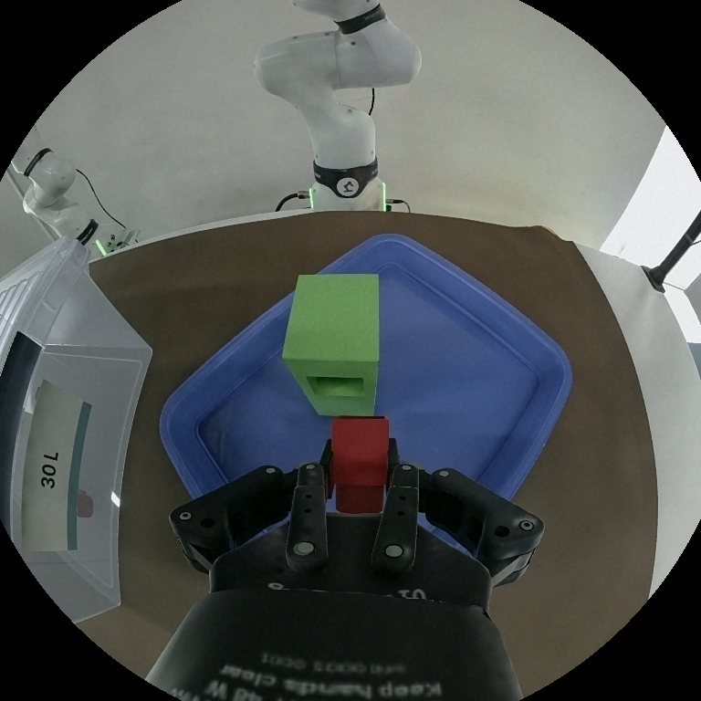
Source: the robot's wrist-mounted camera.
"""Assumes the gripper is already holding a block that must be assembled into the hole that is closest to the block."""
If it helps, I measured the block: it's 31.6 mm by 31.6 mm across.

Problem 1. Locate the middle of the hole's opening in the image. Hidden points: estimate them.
[336, 387]
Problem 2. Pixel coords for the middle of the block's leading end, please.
[361, 417]
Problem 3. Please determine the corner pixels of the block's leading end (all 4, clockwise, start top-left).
[331, 418], [339, 415], [386, 416], [389, 419]
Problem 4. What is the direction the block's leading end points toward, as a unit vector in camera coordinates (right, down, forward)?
[0.02, -0.98, 0.18]
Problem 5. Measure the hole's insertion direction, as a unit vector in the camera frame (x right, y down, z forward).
[0.05, -0.88, 0.47]
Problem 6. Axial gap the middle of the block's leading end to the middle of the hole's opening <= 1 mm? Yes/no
No
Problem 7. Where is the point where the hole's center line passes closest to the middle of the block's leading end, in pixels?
[334, 414]
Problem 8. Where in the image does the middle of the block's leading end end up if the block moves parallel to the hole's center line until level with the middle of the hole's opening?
[362, 390]
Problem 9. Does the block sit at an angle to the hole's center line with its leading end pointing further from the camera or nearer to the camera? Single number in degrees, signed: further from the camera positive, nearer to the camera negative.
-17.3
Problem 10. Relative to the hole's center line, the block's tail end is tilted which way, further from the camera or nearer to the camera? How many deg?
Further, 17.3°
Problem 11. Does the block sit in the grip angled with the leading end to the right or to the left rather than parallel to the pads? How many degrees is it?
Right, 0.8°
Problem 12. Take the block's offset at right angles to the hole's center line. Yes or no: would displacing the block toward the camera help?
Yes
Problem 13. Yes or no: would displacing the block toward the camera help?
Yes
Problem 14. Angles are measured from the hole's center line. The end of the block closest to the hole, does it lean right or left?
It leans left.
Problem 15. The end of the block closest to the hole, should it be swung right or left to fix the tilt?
It should be swung right.
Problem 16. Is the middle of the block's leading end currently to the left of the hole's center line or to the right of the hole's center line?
Right
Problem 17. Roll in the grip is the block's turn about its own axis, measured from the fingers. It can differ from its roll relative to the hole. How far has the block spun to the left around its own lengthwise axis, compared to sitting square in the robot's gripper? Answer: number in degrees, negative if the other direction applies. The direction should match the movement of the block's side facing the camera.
1.6
